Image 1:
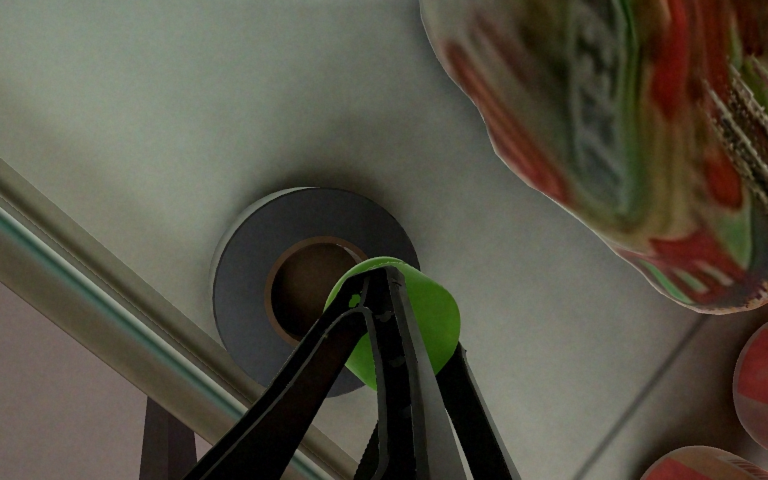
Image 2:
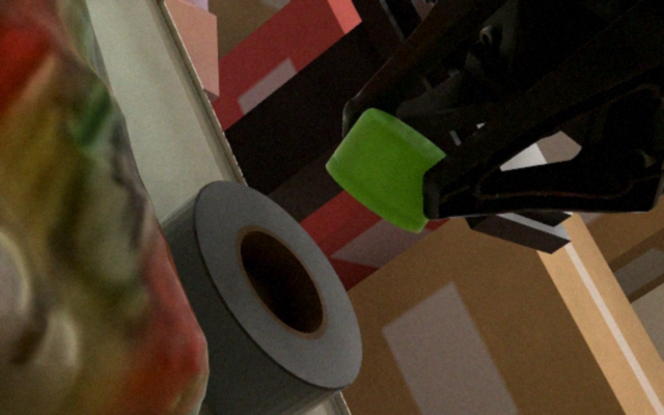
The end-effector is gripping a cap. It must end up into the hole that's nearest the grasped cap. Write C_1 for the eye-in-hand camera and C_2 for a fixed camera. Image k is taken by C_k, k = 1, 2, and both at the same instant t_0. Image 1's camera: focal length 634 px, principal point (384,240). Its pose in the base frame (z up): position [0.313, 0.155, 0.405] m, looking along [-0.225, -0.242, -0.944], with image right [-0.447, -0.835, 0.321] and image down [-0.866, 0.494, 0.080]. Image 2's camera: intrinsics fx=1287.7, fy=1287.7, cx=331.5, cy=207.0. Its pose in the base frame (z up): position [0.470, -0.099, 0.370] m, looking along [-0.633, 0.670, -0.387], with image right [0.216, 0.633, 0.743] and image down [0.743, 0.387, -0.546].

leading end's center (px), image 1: (372,310)
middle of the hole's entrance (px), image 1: (323,294)
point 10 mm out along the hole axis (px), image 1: (331,300)
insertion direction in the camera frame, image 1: [-0.32, -0.08, 0.94]
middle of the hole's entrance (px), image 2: (282,281)
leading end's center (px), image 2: (372,199)
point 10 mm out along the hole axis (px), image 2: (310,261)
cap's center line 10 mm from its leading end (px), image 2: (395,167)
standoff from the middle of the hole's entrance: 36.0 mm
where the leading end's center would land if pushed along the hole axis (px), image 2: (270,273)
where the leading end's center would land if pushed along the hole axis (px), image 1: (337,289)
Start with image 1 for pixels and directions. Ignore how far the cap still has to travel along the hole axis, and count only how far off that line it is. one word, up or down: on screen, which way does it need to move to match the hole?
down
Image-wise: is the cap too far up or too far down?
Too far up
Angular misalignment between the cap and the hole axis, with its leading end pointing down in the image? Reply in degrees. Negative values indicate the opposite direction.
-14
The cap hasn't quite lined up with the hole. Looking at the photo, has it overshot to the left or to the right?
It has overshot to the right.
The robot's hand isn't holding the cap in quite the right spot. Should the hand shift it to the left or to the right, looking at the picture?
It should shift it to the left.
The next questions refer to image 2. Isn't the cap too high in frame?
Yes
